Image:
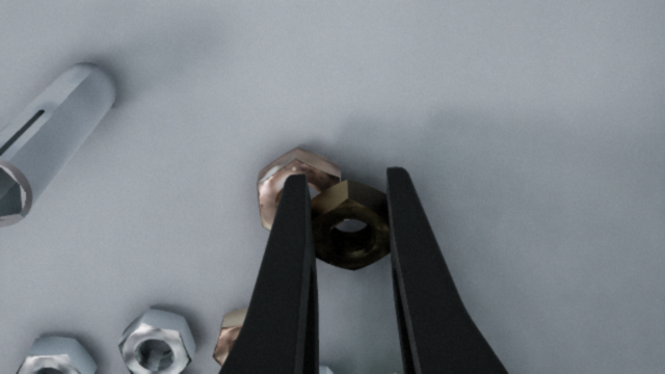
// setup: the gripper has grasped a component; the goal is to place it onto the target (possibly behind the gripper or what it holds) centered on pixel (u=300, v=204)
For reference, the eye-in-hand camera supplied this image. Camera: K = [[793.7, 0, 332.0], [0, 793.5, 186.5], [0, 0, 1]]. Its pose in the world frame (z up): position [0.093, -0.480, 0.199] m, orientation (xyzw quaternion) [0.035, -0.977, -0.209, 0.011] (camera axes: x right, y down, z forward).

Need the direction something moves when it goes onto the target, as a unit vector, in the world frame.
[0.00, 0.00, -1.00]

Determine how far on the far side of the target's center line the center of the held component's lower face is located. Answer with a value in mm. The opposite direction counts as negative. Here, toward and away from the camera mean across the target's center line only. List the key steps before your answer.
Leading end at [350, 213], target at [300, 204]
Gap along the axis ≈ 2.5 mm
Pushed straight on, it lands at [349, 208]
Its miss has a component of 3.4 px away from the camera
Scale that way ≈ 4.73 px/mm
Offset = 3.4 / 4.73 = 0.7 mm
Answer: +0.7

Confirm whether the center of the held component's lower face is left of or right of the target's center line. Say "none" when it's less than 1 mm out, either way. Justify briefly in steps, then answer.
Leading end at [350, 213], target at [300, 204]
Gap along the axis ≈ 2.5 mm
Pushed straight on, it lands at [349, 208]
Its miss has a component of 49.2 px right
Scale that way ≈ 5.24 px/mm
Offset = 49.2 / 5.24 = 9.4 mm
Answer: Right

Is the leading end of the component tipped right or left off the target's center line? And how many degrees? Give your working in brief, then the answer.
Leading end at [350, 213]
10 mm back along its center line: [352, 248]
If it were straight, that would be at [351, 238]
The difference has a component of 0.4 px right
At about 5.64 px/mm, that's 0.4 / 5.64 = 0.1 mm
Its rear end leans asin(0.1 / 10) = 1° that way, so its leading end points left
Answer: 1° left

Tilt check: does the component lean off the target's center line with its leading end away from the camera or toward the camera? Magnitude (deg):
12° toward

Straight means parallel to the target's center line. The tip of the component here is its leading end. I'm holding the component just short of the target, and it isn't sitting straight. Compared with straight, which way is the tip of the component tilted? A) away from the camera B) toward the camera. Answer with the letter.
B

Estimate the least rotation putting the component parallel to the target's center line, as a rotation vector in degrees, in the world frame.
[12, 1, 0]

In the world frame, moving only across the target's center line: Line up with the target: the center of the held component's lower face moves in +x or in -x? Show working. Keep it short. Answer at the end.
Move right ≈ -9.4 mm, along [-1.00, -0.07, 0.00]
Move away from the camera ≈ -0.7 mm, along [-0.07, 1.00, 0.00]
x: -9.4 × -1.0 + -0.7 × -0.07 = 9.4 mm
Answer: +x

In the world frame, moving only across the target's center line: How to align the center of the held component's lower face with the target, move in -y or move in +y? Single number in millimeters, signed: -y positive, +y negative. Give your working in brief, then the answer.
Move right ≈ -9.4 mm, along [-1.00, -0.07, 0.00]
Move away from the camera ≈ -0.7 mm, along [-0.07, 1.00, 0.00]
y: -9.4 × -0.07 + -0.7 × 1.0 = 0.0 mm
Answer: 0.0
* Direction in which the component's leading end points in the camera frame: [-0.01, -0.58, 0.81]
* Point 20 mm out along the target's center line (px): [297, 255]
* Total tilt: 12°
